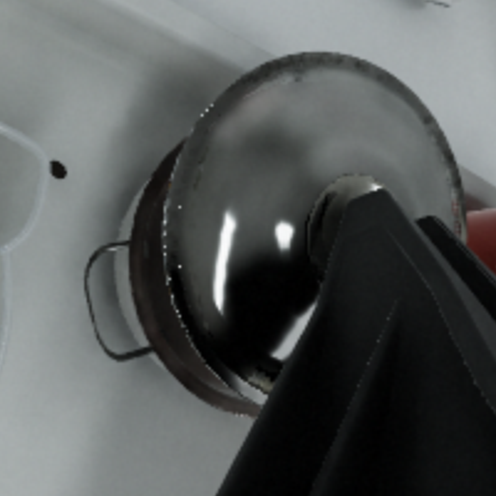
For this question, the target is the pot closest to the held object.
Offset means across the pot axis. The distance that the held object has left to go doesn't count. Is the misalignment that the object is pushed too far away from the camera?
No
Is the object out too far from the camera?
No
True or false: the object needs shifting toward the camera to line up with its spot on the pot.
False
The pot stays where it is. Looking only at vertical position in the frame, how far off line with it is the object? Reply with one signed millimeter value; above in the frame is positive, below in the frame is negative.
+6 mm
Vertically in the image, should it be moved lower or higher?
Lower
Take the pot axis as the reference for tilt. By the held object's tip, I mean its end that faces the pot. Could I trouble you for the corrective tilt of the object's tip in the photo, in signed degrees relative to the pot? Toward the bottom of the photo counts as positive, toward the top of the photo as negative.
+6.8°
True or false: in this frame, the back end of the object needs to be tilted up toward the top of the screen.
True
